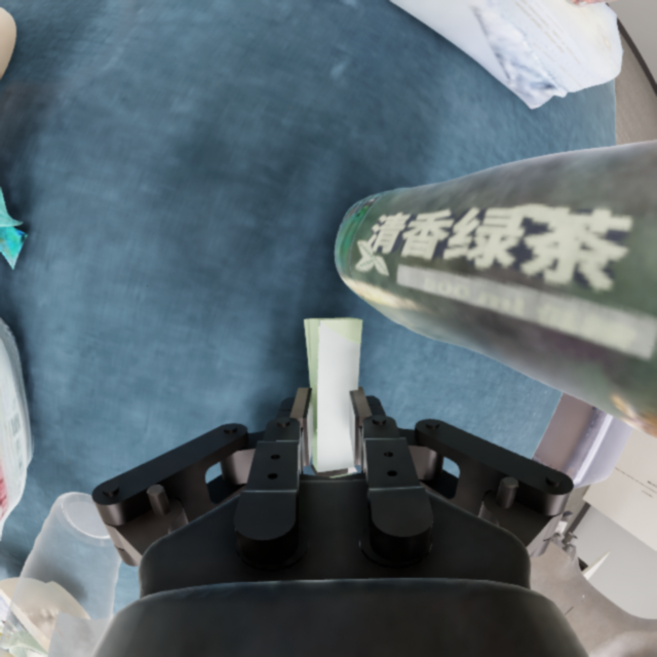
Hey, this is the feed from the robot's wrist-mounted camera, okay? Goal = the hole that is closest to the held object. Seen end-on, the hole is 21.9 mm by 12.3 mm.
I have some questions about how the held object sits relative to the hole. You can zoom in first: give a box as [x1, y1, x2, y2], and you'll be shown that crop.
[210, 310, 410, 510]
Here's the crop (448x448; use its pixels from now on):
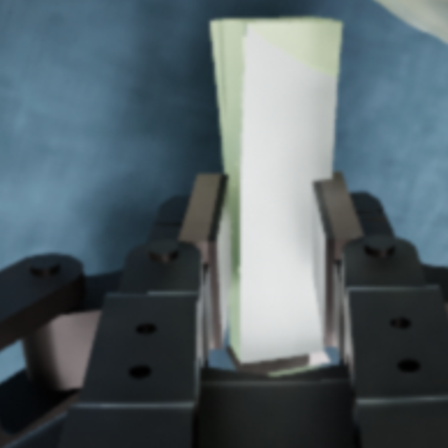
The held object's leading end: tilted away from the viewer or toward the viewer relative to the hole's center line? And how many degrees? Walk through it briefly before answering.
Leading end at (276, 349)
50 mm back along its center line: (280, 139)
If it were straight, that would be at (282, 149)
The difference has a component of 11.4 px away from the viewer
At about 1.83 px/mm, that's 11.4 / 1.83 = 6.2 mm
Its back end leans asin(6.2 / 50) = 7° that way, so its leading end points toward the viewer
So: 7° toward
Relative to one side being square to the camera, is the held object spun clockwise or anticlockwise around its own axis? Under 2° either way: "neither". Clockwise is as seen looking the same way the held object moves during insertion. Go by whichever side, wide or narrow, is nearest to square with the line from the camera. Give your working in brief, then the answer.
Across its leading end, its midline runs from (234, 354) to (316, 343)
Square to the camera, that would run from (233, 348) to (319, 349)
So it's rolled about 16° anticlockwise
So: anticlockwise
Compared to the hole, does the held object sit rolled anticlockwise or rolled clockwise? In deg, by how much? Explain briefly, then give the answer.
Across its leading end, its midline runs from (234, 354) to (316, 343)
Matched to the hole, that would run from (235, 355) to (316, 342)
So it's rolled about 2° clockwise
So: 2° clockwise
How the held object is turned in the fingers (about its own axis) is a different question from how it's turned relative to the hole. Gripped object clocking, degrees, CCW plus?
+15°
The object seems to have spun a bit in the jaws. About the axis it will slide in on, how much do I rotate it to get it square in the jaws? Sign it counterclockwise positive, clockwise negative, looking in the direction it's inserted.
-15°
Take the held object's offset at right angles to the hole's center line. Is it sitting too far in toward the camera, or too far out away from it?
Too far in toward the camera
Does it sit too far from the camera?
No.
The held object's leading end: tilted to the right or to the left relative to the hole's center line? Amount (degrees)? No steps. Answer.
1° right
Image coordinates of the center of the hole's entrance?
(277, 354)
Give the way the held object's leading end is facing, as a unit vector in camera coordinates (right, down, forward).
[-0.01, 0.99, 0.12]
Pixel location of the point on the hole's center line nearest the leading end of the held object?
(277, 343)
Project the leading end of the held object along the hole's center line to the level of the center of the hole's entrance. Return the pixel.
(276, 360)
